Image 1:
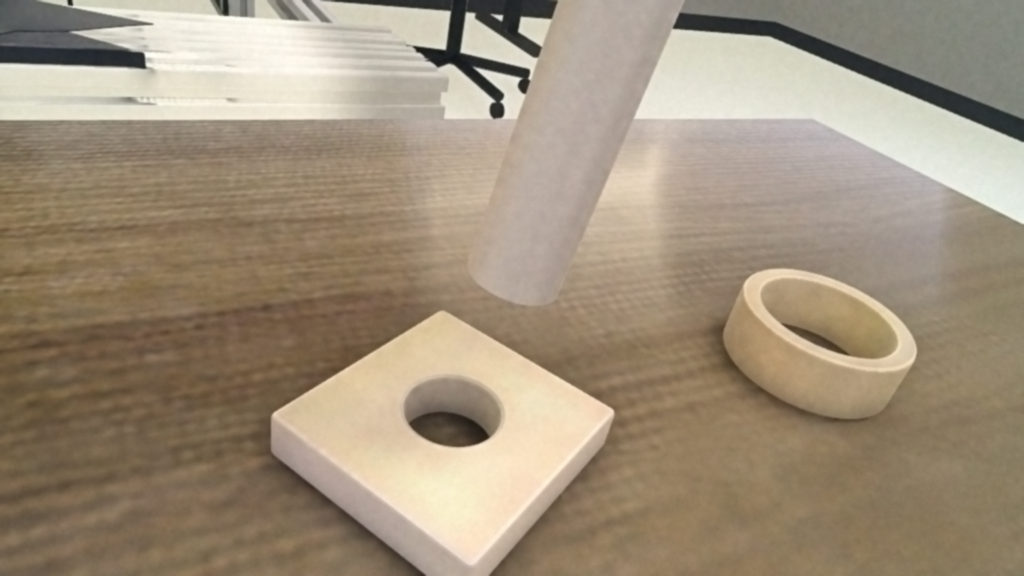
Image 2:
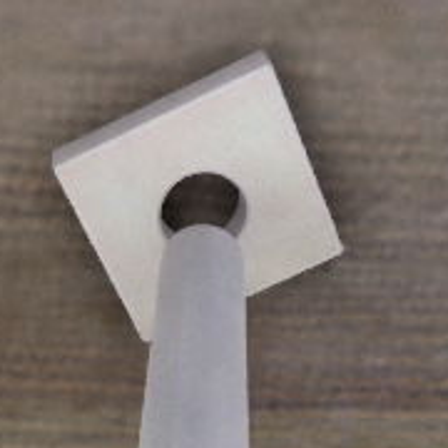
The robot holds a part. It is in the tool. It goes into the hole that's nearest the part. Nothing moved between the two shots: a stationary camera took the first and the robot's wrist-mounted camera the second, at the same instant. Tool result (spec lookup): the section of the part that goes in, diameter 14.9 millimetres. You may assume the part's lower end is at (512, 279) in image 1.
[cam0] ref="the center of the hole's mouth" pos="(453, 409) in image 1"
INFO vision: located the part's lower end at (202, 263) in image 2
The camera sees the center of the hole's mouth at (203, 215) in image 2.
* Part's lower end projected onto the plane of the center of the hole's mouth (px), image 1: (482, 415)
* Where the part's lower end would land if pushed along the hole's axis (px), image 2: (182, 200)
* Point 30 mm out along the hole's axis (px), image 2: (225, 282)
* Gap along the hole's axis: 29.0 mm

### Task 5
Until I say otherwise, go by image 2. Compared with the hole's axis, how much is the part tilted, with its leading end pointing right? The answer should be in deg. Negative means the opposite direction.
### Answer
+8.7

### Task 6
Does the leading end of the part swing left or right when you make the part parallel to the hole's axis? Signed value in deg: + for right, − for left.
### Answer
-8.7
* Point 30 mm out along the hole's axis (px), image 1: (479, 266)
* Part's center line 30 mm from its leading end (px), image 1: (584, 94)

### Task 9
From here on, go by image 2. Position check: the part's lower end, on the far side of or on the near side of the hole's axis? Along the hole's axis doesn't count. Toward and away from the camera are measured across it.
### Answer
Near side

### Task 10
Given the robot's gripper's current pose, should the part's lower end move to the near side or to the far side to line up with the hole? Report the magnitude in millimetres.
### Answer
Far side, 4.4 mm

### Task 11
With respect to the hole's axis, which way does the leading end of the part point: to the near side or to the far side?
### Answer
Far side

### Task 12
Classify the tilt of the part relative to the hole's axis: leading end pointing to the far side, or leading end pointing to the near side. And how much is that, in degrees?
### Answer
Far side, 3.8 degrees
